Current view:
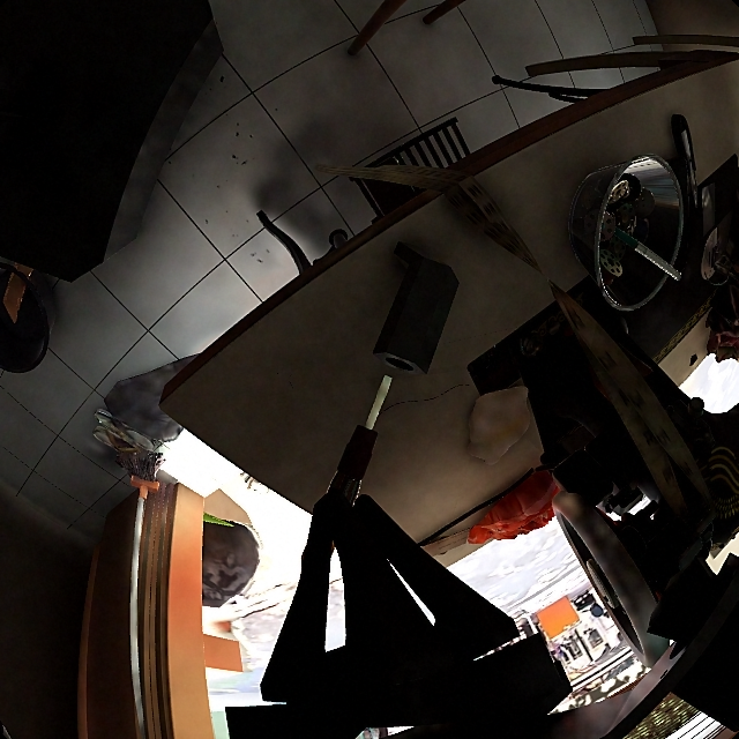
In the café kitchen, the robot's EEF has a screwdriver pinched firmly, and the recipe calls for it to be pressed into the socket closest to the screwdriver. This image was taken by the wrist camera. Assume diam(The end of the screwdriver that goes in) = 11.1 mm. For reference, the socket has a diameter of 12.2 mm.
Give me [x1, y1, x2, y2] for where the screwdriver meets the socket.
[300, 310, 470, 480]
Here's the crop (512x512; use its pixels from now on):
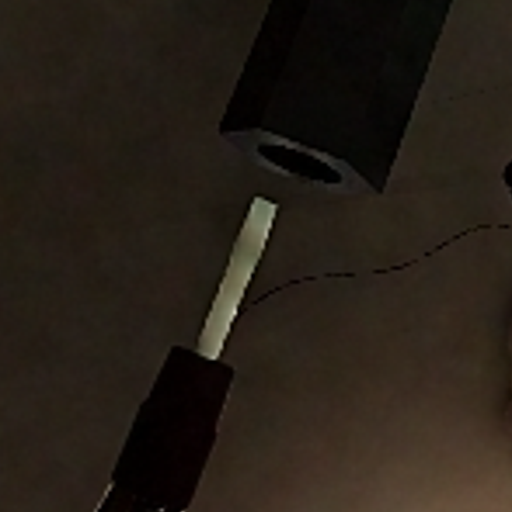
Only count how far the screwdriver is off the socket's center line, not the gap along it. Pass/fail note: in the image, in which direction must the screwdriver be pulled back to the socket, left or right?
Right
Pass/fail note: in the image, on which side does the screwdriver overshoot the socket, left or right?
Left
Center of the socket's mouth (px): [298, 163]
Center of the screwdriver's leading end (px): [266, 201]
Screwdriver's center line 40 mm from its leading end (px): [154, 481]
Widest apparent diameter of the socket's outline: 93 px
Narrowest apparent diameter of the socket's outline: 21 px
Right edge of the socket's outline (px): [342, 180]
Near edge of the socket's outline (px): [303, 153]
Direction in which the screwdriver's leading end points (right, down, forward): [0.37, -0.92, 0.12]
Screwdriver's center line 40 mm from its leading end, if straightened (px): [152, 483]
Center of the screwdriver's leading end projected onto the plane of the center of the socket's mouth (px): [283, 160]
